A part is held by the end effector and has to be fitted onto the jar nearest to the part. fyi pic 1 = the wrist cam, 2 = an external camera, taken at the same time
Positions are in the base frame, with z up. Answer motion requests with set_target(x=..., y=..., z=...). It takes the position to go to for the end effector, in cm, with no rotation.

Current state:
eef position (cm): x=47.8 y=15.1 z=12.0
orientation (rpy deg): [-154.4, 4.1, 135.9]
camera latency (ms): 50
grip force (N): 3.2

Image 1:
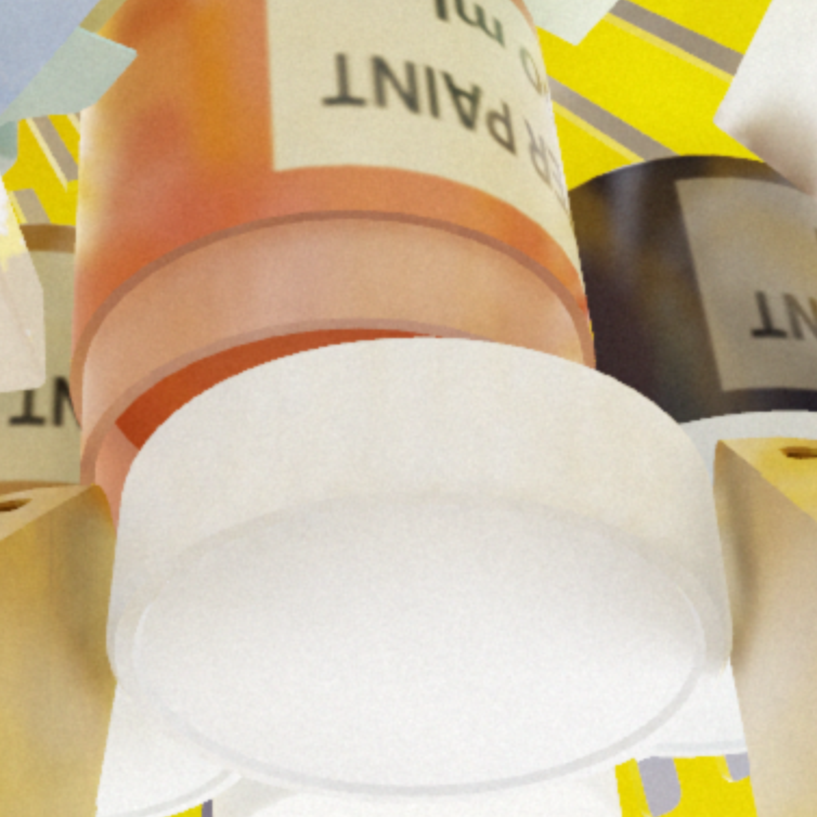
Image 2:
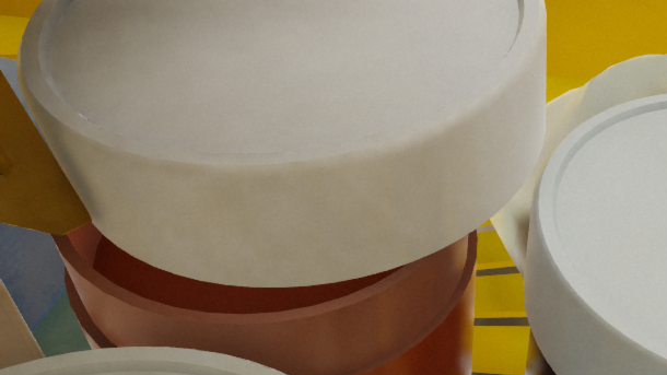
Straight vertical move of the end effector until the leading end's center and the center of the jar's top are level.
set_target(x=47.8, y=15.1, z=11.5)
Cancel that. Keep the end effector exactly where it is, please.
set_target(x=47.8, y=15.1, z=12.0)
